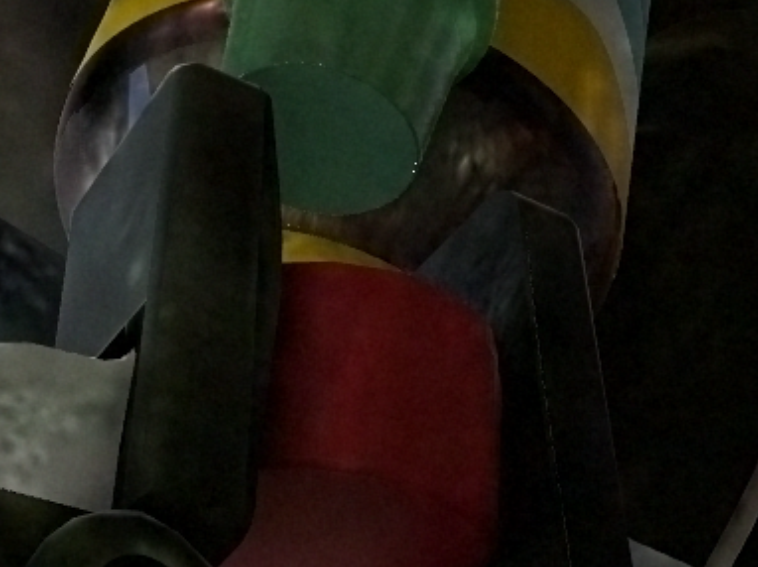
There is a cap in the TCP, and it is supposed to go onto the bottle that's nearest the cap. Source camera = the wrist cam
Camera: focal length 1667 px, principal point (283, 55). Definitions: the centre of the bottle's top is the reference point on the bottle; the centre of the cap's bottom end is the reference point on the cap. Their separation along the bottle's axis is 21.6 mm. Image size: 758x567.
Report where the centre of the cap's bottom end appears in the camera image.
(336, 344)

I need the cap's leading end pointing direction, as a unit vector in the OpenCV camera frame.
[0.11, -0.78, 0.61]

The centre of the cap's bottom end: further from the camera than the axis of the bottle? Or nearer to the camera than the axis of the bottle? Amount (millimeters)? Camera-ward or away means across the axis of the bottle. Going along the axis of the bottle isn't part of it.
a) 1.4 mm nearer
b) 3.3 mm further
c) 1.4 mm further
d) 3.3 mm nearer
d

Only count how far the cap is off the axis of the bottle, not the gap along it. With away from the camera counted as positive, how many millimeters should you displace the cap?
3.3 mm

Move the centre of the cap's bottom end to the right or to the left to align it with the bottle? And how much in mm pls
Left, 5.9 mm

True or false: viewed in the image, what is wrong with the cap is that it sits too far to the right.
True

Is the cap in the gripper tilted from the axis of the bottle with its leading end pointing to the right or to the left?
Left

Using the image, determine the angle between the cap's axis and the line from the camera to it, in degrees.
62 degrees

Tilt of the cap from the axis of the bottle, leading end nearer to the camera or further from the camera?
Nearer

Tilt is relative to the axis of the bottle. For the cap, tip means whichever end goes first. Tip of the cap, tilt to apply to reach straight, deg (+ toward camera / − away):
-8°

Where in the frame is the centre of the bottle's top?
(313, 142)

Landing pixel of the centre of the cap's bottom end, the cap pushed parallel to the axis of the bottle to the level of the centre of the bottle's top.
(390, 135)

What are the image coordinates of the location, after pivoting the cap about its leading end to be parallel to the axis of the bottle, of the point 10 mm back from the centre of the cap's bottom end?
(307, 460)
